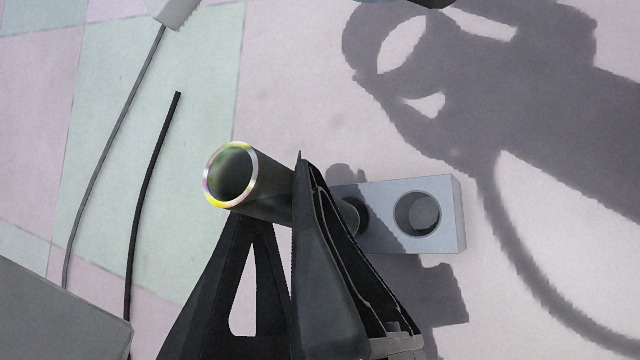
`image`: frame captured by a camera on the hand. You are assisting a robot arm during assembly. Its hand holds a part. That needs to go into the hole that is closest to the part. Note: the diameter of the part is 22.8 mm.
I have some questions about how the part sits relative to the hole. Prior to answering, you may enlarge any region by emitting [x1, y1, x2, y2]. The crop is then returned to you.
[260, 170, 420, 330]
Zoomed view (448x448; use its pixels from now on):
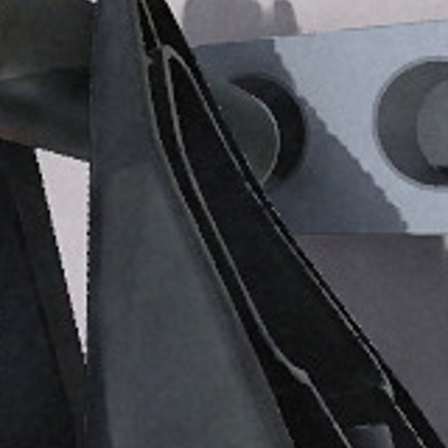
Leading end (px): (226, 144)
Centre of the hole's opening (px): (250, 133)
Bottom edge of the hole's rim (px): (248, 191)
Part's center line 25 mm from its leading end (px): (176, 122)
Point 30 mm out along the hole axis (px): (186, 129)
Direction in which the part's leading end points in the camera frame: [0.42, 0.26, 0.87]
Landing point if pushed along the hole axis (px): (239, 144)

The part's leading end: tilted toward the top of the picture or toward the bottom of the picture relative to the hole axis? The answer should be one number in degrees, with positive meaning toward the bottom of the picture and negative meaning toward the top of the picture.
+8

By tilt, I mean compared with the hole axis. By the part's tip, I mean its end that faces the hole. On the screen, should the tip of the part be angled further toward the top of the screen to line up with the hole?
Yes

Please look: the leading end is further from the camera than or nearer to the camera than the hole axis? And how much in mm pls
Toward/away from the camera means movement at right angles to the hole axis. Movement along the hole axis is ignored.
2 mm further

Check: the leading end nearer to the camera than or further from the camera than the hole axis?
Further

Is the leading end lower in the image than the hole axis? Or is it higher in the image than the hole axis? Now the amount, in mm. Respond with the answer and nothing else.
3 mm lower

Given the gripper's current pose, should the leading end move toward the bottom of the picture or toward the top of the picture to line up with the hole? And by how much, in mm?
3 mm up

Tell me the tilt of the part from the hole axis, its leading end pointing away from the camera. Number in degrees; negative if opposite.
+2

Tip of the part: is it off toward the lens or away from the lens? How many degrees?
Away from the lens, 2°
